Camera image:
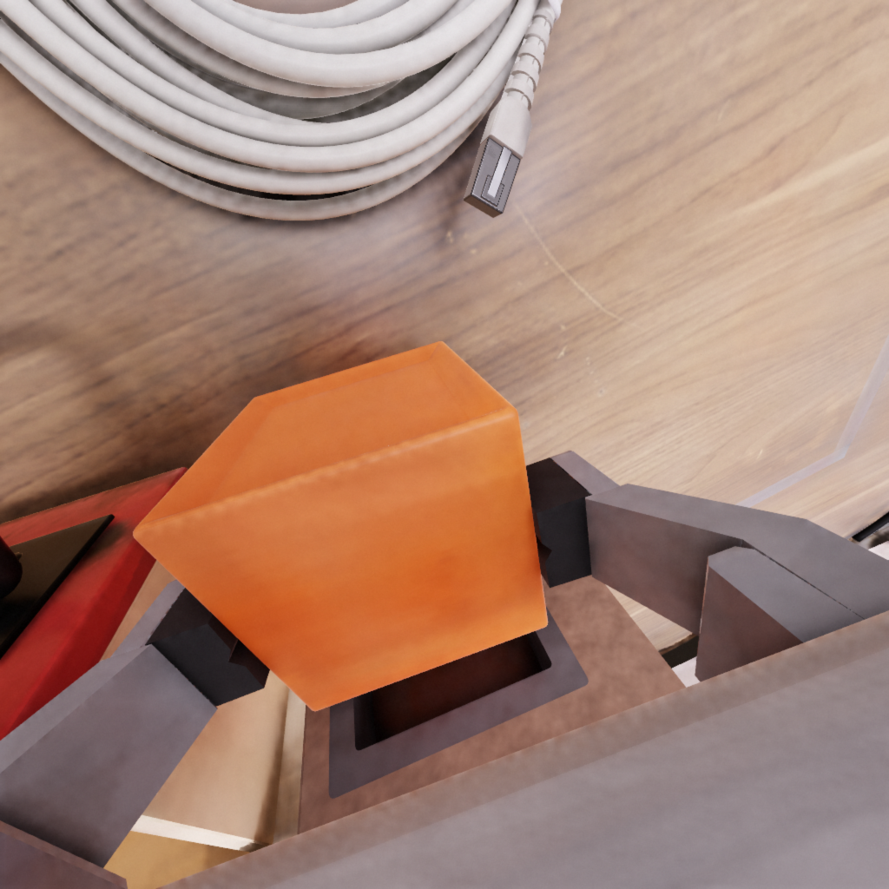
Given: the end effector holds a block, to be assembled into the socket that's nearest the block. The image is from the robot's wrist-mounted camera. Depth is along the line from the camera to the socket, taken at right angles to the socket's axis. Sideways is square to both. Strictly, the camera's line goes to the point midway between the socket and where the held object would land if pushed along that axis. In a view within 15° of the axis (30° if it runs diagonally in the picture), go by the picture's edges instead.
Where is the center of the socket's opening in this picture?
(433, 611)
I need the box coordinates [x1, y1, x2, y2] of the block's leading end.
[312, 489, 550, 715]
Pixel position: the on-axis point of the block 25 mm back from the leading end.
(389, 507)
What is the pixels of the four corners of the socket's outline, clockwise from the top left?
(348, 572), (480, 524), (553, 666), (355, 752)
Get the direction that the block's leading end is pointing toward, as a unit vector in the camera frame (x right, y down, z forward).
[0.24, 0.83, 0.50]
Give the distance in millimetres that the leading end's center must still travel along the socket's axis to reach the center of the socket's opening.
23.1 mm
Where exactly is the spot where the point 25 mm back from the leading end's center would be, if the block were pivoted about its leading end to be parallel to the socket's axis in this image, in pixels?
(393, 511)
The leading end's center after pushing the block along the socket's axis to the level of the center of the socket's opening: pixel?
(434, 614)
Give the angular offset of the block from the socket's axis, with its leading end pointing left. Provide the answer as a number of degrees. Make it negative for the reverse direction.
-1
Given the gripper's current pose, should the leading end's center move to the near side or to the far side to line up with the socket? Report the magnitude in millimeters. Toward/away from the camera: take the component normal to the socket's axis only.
1.0 mm to the far side
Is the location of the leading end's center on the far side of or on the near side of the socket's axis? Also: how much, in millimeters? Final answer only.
1.0 mm to the near side
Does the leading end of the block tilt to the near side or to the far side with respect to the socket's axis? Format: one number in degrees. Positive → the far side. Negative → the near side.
-5
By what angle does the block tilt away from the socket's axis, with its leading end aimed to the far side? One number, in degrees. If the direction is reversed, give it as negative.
-5
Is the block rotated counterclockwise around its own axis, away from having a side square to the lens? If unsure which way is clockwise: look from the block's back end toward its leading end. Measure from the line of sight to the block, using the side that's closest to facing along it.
No
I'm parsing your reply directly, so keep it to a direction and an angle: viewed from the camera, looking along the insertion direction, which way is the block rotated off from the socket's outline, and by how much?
clockwise 3°
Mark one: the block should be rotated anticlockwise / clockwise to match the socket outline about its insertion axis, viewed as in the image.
anticlockwise
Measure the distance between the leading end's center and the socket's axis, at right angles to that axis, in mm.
1.1
